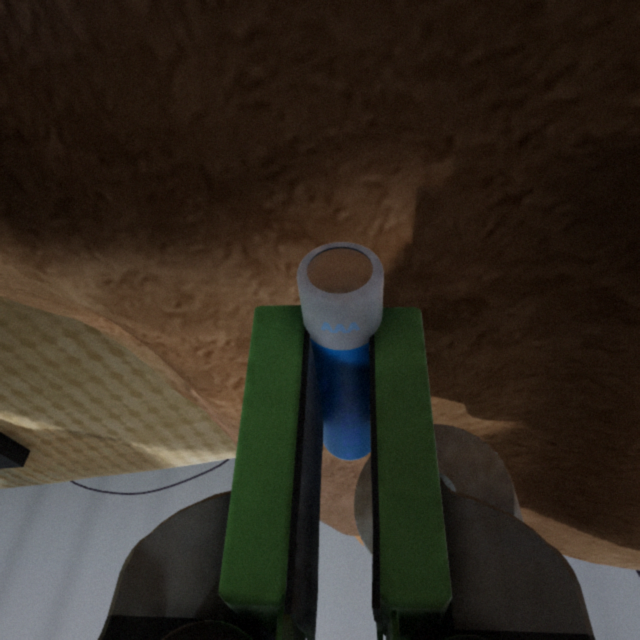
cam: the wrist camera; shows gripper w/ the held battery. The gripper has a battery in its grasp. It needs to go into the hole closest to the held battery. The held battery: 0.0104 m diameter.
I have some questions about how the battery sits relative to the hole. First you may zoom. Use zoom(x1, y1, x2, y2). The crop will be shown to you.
zoom(180, 250, 510, 580)
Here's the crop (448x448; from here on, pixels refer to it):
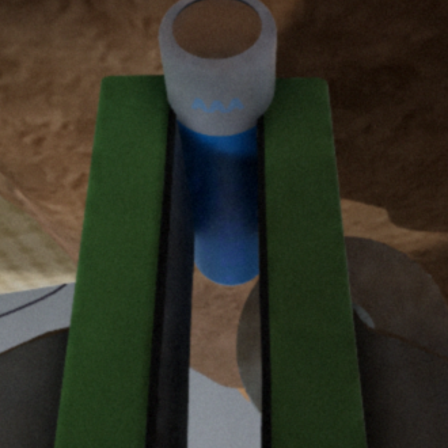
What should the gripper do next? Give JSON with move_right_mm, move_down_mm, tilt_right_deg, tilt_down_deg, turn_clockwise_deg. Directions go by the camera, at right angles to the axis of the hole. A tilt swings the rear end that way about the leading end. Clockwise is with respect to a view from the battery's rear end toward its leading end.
{"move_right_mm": 9.3, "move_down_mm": 4.5, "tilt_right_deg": -18, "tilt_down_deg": -1, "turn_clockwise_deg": 0}
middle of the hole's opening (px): (338,335)
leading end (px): (230,254)
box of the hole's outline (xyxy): [303, 299, 375, 372]
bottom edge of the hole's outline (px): (344,372)
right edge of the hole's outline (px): (375,329)
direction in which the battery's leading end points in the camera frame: [0.07, 0.63, 0.77]
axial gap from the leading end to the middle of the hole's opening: 22.7 mm
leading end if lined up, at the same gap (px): (300,273)
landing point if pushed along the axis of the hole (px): (277,315)
